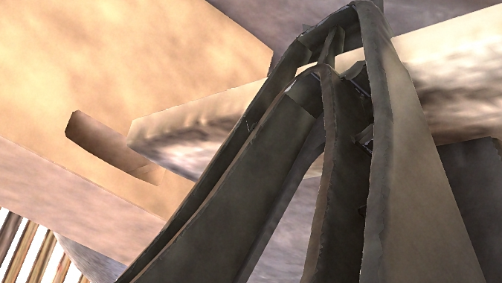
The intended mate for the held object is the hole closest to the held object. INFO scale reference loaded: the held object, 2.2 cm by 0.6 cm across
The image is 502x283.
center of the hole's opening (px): (117, 150)
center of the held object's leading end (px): (181, 158)
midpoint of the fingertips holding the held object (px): (391, 70)
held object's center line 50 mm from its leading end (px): (385, 109)
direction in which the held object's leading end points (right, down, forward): [-0.70, 0.18, 0.69]
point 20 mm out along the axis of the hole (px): (177, 127)
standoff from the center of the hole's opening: 0.026 m
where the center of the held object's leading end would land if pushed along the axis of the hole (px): (99, 185)
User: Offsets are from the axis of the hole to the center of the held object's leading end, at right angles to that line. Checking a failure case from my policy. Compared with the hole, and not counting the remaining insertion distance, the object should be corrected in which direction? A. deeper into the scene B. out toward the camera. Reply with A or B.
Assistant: A
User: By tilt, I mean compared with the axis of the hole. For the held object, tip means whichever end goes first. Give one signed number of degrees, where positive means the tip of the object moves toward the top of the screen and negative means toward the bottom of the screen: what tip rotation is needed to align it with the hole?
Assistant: -2.9
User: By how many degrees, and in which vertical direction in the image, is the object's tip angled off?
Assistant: 2.9° up
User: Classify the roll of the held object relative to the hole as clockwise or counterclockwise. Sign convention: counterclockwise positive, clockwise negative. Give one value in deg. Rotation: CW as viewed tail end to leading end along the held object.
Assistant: 3.3
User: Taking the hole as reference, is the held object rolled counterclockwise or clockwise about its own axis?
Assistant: counterclockwise
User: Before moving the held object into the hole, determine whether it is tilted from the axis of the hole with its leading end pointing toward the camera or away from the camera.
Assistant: away
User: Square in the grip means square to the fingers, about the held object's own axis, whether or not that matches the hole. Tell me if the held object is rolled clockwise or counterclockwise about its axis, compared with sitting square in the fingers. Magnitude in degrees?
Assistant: counterclockwise, 7.8 degrees
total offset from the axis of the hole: 0.008 m
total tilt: 5.3 degrees
